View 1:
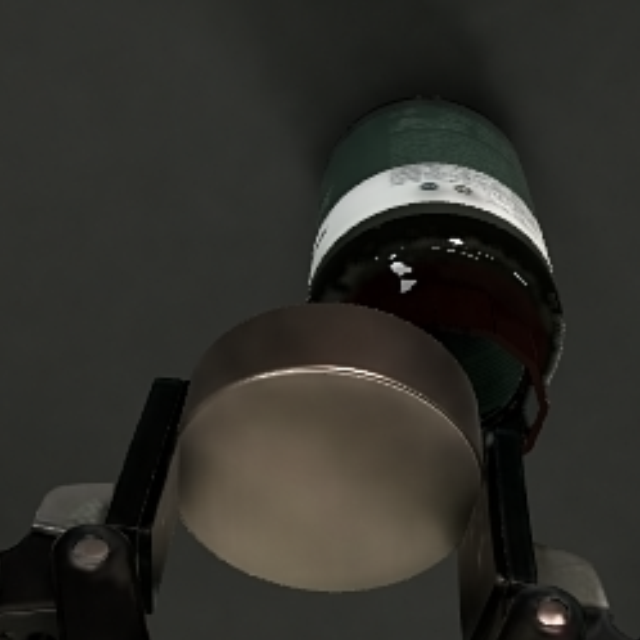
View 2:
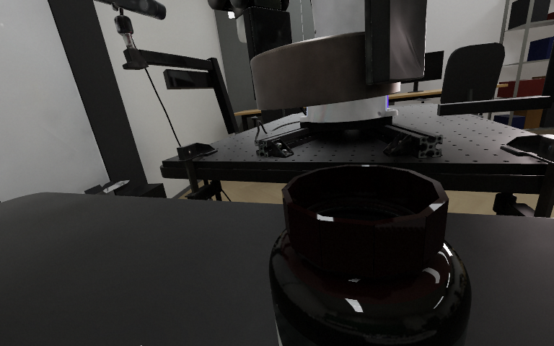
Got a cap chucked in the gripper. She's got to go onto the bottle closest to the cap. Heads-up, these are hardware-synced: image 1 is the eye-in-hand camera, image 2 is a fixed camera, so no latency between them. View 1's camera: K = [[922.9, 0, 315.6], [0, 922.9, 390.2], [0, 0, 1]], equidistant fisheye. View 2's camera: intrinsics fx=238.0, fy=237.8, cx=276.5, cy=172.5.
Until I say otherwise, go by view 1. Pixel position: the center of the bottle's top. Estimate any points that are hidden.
[439, 413]

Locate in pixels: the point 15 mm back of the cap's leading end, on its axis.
[325, 482]

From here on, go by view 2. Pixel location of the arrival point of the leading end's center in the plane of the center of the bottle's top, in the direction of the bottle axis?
[327, 163]

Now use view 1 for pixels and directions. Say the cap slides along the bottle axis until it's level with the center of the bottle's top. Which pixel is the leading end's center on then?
[337, 340]

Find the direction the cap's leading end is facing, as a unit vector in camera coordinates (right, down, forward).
[0.07, -0.64, 0.77]

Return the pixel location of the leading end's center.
[330, 424]

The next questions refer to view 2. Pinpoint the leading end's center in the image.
[324, 100]

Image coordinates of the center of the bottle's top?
[356, 185]

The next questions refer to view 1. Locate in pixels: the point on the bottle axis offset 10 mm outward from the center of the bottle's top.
[441, 443]

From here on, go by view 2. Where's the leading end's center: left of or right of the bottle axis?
left

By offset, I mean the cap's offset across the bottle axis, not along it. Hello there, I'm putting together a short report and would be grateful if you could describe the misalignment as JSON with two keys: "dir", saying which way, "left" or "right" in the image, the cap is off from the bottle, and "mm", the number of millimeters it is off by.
{"dir": "left", "mm": 10.0}

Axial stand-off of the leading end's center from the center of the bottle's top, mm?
26.3 mm

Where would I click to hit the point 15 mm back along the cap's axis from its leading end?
[321, 60]

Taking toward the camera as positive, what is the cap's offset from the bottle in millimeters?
-27.5 mm

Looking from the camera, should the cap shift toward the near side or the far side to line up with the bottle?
Near side

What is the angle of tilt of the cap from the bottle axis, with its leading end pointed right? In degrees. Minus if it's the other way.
+1

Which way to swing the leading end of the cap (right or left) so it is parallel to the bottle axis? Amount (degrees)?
left, 1°

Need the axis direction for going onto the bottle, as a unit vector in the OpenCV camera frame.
[0.11, 0.95, 0.30]

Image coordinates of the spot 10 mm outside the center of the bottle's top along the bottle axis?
[355, 155]
